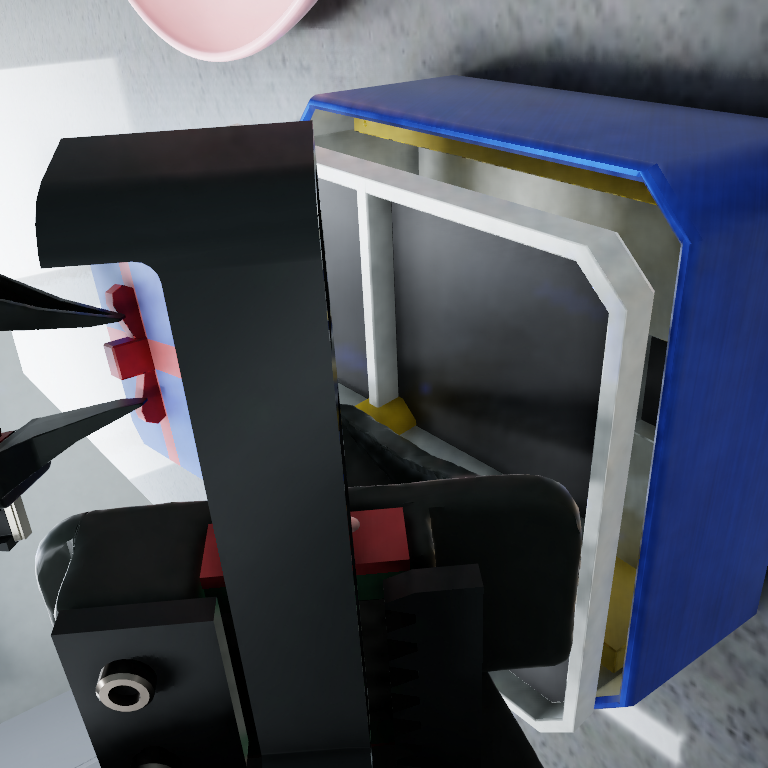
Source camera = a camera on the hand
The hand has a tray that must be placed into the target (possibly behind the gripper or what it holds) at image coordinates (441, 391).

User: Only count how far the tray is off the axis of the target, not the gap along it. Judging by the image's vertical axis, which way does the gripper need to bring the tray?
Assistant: Up

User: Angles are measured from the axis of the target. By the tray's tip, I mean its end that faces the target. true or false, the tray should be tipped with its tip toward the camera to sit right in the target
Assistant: true

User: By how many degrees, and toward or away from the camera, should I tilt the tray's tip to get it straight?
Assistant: 4 degrees, toward the camera.

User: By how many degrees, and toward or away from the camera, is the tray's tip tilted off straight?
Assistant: 4 degrees, away from the camera.

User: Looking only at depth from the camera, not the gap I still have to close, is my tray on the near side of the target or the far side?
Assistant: It's on the near side.

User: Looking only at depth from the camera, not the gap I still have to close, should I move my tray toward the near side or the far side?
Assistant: Toward the far side.

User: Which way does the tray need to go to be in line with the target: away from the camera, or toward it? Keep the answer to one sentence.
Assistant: It needs to go away from the camera.

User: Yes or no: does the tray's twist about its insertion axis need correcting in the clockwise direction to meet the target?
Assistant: No

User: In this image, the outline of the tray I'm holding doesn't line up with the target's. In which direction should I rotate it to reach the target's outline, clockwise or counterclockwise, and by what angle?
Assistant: Counterclockwise, 3°.

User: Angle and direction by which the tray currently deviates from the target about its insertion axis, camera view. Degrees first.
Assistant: 3° clockwise

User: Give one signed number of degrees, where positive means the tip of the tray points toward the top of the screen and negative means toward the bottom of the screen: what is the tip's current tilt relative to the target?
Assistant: 7

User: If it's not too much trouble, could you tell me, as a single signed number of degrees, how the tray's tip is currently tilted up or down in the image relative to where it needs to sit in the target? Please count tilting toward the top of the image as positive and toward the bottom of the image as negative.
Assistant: +7°
